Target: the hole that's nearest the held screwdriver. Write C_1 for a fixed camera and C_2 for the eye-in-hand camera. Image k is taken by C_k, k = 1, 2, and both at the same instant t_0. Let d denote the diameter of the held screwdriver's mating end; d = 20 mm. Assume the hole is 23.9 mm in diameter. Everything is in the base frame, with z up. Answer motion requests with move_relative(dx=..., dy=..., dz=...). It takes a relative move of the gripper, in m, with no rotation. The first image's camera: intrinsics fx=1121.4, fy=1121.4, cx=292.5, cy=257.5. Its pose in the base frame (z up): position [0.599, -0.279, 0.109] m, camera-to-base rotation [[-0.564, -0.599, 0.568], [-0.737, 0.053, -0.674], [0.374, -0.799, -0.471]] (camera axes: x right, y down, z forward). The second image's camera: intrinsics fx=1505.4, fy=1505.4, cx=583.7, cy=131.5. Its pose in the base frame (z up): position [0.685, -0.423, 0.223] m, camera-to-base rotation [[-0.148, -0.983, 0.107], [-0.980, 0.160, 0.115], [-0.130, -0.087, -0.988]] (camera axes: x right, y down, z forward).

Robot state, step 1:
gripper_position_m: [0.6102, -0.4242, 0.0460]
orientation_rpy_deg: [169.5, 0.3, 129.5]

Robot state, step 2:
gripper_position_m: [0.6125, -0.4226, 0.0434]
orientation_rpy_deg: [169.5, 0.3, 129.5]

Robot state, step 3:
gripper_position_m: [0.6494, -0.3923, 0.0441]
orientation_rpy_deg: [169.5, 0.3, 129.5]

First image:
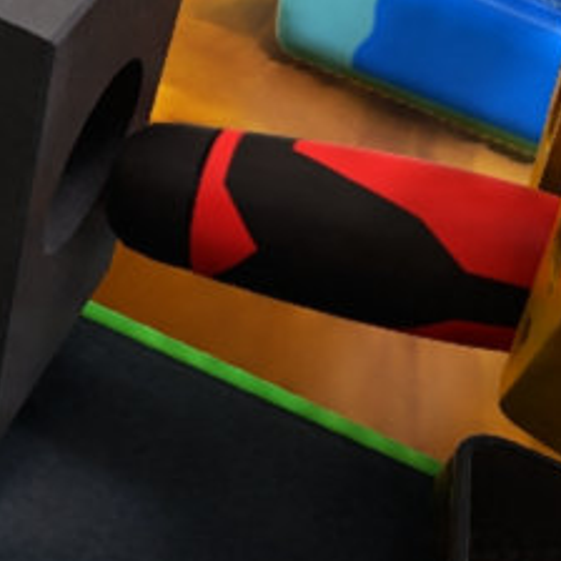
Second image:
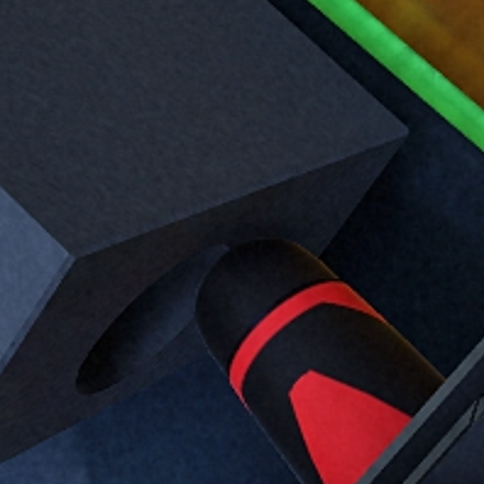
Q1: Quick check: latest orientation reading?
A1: [169.5, 0.3, 129.5]
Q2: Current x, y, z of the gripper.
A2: [0.6494, -0.3923, 0.0441]
